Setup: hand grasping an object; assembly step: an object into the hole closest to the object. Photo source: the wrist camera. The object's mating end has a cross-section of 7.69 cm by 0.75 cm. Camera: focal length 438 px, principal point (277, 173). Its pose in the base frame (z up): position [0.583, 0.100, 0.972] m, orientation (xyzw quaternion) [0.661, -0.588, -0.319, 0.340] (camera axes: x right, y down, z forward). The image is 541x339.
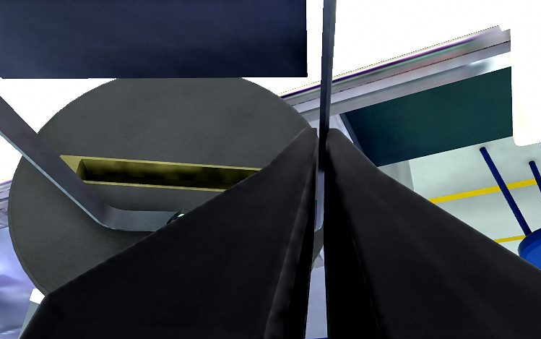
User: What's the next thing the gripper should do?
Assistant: Tilt the object's tail end 11 degrees right and 5 degrees farther from the camera, pivoting on its leading end. Twist it 2 degrees counterclockwise, as seen from its tail end. Move the object 10.2 mm left and 28.0 mm farther from the camera. Then push it straight in.

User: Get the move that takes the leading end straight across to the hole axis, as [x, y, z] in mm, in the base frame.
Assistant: [0.0, 15.8, -25.3]

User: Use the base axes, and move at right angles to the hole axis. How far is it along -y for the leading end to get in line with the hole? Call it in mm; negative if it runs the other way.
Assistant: -15.8

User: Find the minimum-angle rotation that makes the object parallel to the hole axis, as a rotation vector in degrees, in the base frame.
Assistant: [0, 7, -10]

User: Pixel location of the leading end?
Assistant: (212, 223)

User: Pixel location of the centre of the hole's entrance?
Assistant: (180, 175)

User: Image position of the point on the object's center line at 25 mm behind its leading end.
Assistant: (196, 193)

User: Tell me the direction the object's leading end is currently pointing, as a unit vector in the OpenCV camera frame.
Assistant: [0.07, 0.46, 0.88]

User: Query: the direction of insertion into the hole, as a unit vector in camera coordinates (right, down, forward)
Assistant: [-0.10, 0.56, 0.82]

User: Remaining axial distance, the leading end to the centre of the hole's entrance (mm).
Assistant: 9.4 mm

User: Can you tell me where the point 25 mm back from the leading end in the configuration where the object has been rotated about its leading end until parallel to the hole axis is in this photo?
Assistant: (211, 185)

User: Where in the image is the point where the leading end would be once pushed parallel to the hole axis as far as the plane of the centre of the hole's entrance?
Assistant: (213, 235)

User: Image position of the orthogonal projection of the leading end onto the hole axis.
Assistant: (178, 162)

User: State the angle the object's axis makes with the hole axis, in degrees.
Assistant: 12
